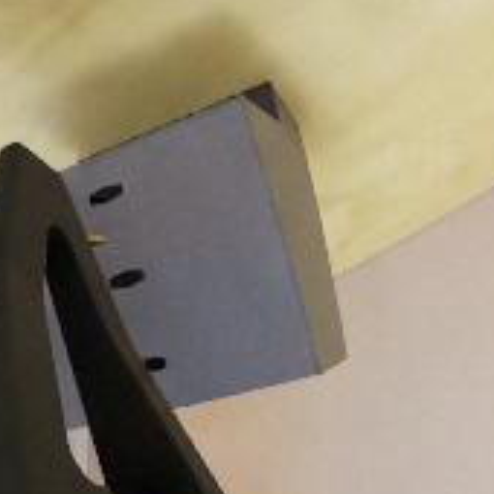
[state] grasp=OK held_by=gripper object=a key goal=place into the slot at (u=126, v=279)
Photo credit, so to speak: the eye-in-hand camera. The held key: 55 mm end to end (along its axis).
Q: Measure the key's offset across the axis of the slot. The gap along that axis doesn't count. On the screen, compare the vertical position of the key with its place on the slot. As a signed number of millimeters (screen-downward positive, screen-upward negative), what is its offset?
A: -8.6 mm
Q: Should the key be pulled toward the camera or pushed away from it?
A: pushed
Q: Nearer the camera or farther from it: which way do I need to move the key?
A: Farther from it.
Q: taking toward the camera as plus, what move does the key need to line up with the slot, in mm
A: -3.3 mm
